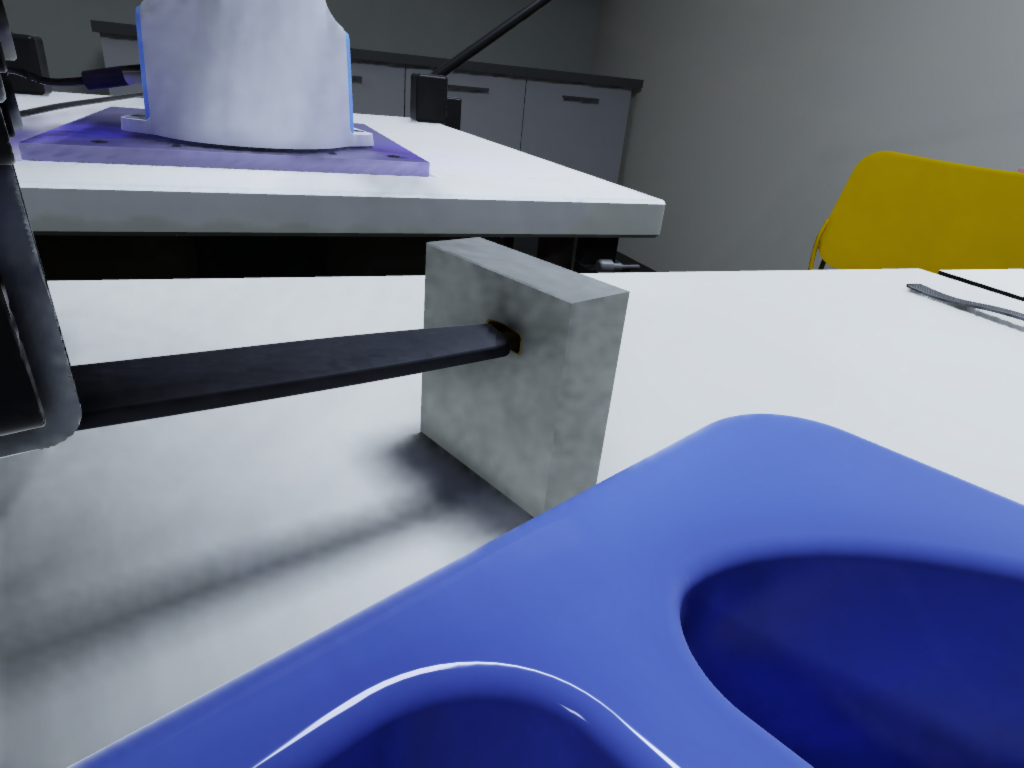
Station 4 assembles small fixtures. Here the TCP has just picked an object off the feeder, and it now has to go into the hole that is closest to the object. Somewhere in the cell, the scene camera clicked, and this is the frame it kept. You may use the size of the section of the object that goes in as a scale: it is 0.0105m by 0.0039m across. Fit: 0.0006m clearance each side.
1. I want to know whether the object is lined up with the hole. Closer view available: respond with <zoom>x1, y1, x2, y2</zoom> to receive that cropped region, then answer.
<zoom>340, 260, 550, 470</zoom>
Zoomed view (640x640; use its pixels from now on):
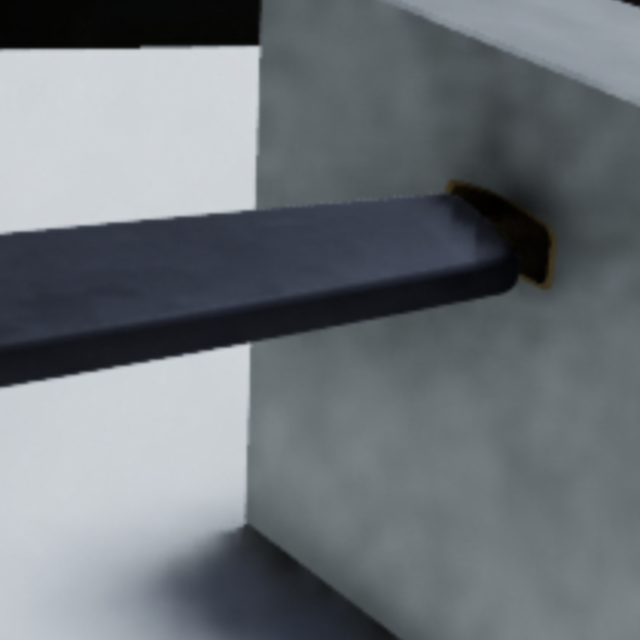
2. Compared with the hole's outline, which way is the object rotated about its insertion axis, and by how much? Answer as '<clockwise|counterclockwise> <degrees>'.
clockwise 13.5
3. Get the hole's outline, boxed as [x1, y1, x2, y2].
[448, 184, 550, 283]
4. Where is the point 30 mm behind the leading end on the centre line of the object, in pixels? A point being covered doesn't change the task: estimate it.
(127, 286)
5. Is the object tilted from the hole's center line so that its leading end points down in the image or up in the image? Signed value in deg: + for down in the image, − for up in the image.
4.5
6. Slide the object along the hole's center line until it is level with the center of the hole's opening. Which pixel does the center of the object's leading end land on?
(501, 237)
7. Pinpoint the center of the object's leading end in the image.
(492, 239)
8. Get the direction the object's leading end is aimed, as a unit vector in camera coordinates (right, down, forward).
[0.79, -0.15, 0.59]
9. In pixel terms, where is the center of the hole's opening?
(498, 230)
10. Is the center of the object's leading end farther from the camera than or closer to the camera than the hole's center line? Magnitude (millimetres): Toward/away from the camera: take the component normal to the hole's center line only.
closer, 0.2 mm
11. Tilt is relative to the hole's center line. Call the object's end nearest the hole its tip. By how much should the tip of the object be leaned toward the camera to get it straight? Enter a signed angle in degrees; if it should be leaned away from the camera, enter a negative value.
-2.4°
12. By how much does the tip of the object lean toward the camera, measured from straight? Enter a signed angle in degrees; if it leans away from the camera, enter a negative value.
2.4°
